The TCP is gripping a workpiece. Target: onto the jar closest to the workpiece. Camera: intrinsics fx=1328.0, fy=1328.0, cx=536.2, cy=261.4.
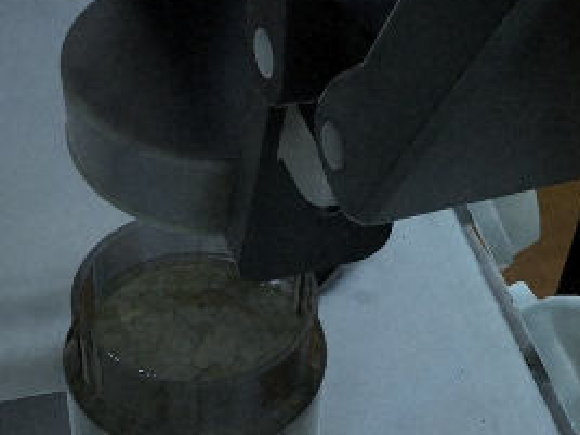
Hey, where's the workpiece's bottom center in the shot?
(232, 127)

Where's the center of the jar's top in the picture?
(197, 292)

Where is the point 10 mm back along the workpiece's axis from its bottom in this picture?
(230, 73)

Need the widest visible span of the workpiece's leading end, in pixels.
323

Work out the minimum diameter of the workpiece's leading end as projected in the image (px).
211

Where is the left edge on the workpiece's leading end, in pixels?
(66, 127)

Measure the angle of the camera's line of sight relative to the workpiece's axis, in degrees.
48

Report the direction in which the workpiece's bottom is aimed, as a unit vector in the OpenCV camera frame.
[-0.14, 0.68, 0.72]

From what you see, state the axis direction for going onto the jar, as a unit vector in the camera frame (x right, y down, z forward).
[-0.18, 0.67, 0.72]

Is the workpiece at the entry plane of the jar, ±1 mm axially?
no

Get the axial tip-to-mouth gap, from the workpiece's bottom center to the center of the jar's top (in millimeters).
33

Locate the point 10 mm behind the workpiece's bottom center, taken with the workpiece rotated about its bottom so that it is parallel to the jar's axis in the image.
(233, 73)

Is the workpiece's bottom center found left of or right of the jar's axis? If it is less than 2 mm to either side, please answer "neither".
right

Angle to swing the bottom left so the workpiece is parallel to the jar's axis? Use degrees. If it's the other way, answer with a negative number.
+2

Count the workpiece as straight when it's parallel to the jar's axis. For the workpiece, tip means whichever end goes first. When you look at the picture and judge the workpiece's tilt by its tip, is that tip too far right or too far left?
The tip is too far right.

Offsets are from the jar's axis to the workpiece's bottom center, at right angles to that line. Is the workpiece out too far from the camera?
Yes

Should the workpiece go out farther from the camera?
No
